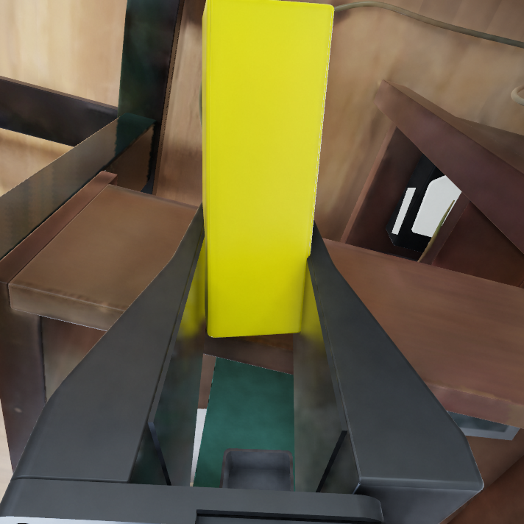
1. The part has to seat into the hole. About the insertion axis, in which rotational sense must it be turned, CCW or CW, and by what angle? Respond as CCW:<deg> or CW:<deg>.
CW:13
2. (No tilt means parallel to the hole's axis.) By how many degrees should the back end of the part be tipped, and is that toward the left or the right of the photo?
7°, toward the left.
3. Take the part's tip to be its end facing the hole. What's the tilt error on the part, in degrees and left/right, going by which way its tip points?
7° left
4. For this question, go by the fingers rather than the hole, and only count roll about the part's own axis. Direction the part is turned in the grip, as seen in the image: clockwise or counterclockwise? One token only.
counterclockwise
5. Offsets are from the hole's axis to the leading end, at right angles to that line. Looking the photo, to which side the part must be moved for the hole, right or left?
Left
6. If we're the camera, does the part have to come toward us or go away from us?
toward us
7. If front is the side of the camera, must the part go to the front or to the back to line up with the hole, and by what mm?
To the front, 3 mm.
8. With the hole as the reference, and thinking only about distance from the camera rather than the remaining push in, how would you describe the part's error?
Further from the camera than the target
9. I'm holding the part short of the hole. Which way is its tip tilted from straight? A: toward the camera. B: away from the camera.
A
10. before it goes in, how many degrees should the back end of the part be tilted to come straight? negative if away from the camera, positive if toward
+9°
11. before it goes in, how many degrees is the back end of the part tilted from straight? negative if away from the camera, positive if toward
-9°
